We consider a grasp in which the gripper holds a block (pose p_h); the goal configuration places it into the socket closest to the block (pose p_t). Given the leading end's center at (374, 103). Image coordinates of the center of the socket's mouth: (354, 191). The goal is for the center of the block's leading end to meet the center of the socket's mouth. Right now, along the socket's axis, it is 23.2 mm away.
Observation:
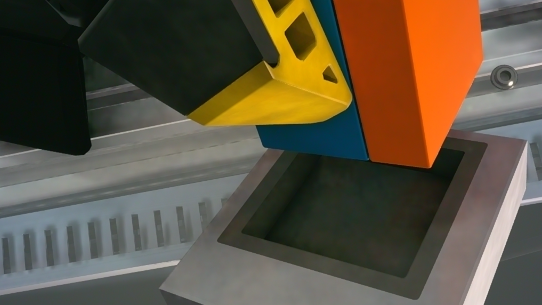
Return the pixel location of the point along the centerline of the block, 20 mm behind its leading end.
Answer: (363, 50)
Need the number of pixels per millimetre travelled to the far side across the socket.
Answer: 2.1
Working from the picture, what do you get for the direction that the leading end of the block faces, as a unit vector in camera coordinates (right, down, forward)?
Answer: [0.27, 0.77, 0.58]
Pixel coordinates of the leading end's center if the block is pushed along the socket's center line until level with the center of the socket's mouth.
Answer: (382, 157)
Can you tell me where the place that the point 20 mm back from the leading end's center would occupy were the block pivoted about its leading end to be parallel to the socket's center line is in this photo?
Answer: (366, 50)
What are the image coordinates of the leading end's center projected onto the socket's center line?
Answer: (343, 137)
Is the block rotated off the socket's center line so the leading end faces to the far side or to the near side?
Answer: Near side
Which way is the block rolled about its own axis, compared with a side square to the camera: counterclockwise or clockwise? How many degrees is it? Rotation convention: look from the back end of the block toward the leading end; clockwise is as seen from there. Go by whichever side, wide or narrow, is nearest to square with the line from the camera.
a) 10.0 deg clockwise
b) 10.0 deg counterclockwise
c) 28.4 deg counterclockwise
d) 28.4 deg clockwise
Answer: d
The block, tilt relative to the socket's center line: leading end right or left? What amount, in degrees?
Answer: 2.6 deg right
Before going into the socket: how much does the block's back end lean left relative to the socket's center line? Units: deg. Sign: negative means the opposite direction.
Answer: 2.6
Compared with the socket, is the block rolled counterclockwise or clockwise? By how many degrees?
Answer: 1.2 deg counterclockwise
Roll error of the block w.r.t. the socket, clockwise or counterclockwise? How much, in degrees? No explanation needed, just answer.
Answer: 1.2 deg counterclockwise
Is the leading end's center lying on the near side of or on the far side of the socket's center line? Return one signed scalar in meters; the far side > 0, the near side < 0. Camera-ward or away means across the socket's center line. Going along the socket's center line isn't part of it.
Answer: 0.015
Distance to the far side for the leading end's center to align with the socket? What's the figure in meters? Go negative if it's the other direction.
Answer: -0.015
